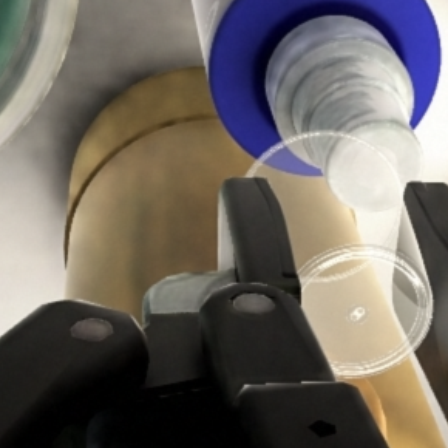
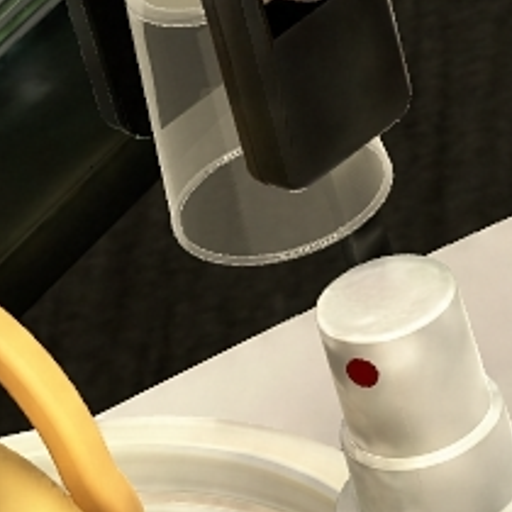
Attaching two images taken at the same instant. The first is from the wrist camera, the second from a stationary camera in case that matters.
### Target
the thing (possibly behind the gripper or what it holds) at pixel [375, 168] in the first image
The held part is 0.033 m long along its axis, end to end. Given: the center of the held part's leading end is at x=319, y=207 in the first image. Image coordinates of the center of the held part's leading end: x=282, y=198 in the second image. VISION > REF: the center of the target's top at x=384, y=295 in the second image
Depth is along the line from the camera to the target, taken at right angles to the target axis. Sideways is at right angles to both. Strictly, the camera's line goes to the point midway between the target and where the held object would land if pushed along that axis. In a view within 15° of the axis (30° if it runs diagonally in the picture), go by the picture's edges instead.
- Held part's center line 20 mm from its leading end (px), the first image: x=340, y=267
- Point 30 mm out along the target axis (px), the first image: x=416, y=250
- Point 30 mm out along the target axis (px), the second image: x=321, y=89
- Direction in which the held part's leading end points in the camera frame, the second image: [0.29, 0.82, 0.49]
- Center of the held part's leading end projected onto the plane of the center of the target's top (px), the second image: x=308, y=279
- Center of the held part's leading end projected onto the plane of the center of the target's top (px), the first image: x=308, y=176

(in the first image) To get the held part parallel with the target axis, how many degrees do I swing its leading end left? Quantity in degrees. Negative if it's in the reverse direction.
0

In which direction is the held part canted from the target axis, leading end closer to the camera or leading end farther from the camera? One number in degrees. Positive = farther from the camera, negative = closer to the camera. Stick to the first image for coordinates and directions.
0

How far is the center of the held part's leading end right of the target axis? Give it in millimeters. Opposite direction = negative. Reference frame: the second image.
-8.2
